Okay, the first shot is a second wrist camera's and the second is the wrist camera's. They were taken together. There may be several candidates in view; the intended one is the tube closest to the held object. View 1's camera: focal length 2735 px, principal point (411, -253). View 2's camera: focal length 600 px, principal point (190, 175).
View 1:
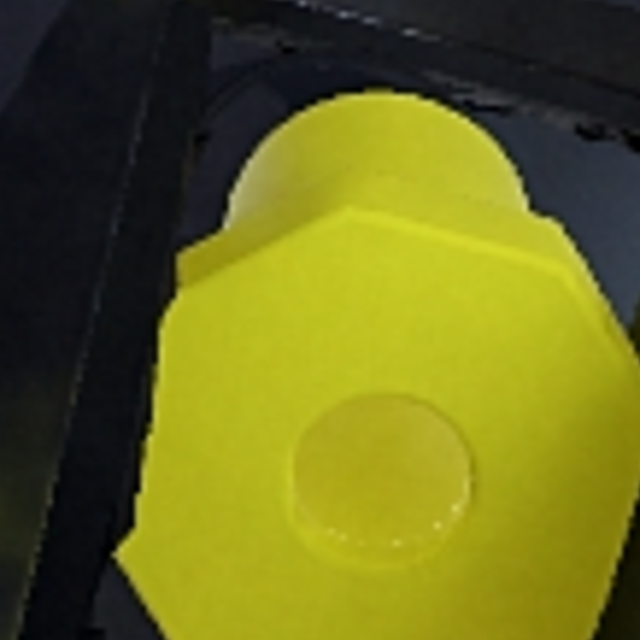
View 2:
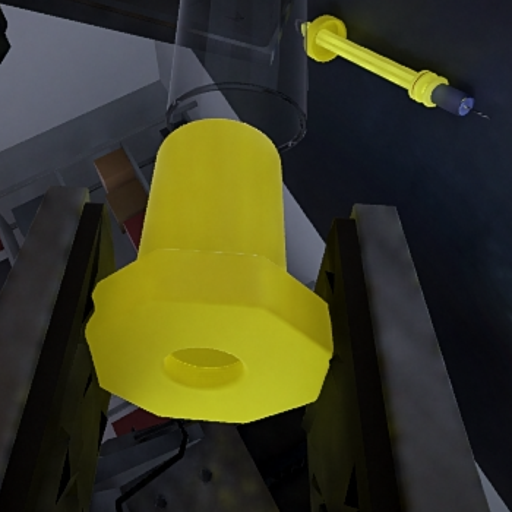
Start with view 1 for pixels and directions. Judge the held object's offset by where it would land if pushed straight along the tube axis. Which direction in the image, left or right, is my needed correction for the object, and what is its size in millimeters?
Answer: Left, 1.8 mm
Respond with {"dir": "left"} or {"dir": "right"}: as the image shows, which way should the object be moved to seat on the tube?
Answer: {"dir": "left"}
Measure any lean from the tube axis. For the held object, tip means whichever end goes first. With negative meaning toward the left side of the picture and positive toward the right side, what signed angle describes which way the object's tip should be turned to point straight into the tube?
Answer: -5°
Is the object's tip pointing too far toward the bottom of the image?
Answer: No
